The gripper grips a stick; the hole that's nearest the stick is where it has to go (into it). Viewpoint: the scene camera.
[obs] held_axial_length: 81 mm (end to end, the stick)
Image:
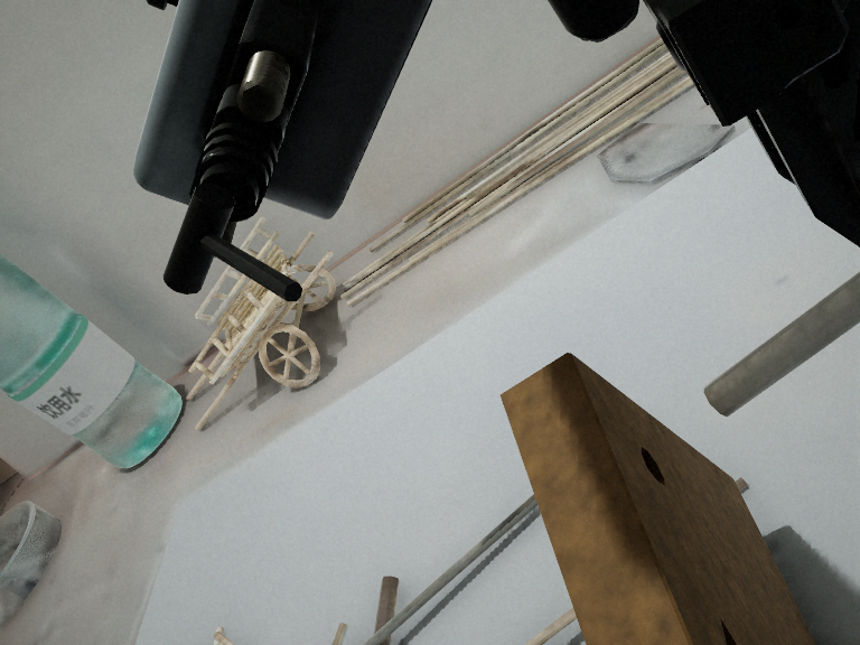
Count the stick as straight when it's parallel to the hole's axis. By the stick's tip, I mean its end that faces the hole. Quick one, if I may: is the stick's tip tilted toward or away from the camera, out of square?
Away
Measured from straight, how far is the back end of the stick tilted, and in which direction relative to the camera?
9°, toward the camera
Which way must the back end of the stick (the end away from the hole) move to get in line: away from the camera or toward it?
Away from the camera
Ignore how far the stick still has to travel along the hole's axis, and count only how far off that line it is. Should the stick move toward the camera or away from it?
away
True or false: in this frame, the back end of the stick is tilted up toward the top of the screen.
True
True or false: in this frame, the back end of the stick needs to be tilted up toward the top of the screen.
False
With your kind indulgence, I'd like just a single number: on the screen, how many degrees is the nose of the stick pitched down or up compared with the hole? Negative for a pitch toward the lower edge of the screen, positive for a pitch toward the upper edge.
-6°
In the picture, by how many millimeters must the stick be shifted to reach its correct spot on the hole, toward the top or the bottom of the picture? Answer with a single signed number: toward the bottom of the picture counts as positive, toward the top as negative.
+4.8 mm
